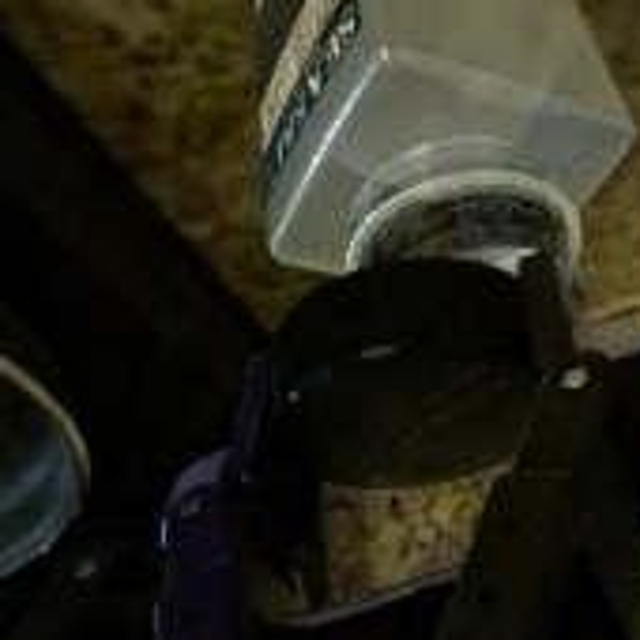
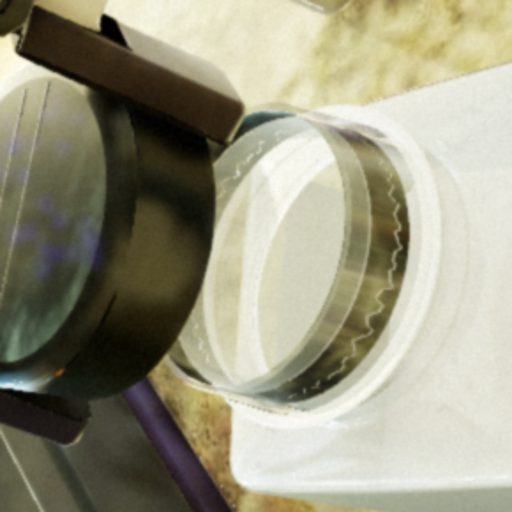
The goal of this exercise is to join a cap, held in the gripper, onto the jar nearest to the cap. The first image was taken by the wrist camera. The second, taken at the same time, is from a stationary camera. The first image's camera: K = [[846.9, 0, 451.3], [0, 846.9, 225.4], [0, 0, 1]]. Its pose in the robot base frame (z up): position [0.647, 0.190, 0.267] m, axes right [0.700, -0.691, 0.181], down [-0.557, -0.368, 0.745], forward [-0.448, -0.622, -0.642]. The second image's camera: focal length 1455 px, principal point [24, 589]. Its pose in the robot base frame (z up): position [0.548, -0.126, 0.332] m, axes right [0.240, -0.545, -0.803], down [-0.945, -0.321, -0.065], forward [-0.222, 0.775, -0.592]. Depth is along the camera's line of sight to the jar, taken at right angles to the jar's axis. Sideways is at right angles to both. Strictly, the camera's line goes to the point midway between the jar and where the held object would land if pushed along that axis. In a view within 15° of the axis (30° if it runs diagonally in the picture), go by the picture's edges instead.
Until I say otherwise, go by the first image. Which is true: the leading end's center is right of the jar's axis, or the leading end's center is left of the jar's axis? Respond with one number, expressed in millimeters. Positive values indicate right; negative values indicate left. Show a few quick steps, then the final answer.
Leading end at [410, 341], jar at [479, 313]
Gap along the axis ≈ 11.7 mm
Pushed straight on, it lands at [402, 294]
Its miss has a component of 70.7 px left
Scale that way ≈ 4.64 px/mm
Offset = 70.7 / 4.64 = 15.2 mm
Answer: -15.2
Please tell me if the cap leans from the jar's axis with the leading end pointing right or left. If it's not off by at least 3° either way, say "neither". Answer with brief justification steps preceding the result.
Leading end at [410, 341]
10 mm back along its center line: [417, 384]
If it were straight, that would be at [418, 384]
The difference has a component of 1.5 px left
At about 5.19 px/mm, that's 1.5 / 5.19 = 0.3 mm
Its tail end leans asin(0.3 / 10) = 2° that way, so its leading end points right
Answer: neither
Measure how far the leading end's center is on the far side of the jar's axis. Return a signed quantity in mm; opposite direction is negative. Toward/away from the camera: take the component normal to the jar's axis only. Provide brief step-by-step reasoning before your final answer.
The first image: leading end at [410, 341], jar at [479, 313]
The second image: leading end at [110, 243], jar at [239, 250]
Let g be the gap along the axis, d the offset away from the first image's camera, and s the offset to the right in the first image
s ≈ -15.2 mm
In the first image it looks 2.0 mm out along the axis: 0.83 g + 0.56 d + 0.03 s = 2.0
In the second image it looks 21.7 mm out along the axis: 0.74 g - 0.55 d - 0.39 s = 21.7
Solving: g = 11.7 mm, d = -12.9 mm
Answer: -12.9
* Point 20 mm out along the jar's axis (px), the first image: [498, 392]
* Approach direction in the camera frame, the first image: [-0.18, -0.74, 0.64]
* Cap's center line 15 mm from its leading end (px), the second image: [40, 226]
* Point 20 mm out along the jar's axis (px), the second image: [149, 224]
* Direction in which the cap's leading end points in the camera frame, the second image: [0.82, 0.05, 0.57]
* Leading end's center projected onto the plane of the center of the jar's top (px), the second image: [161, 256]
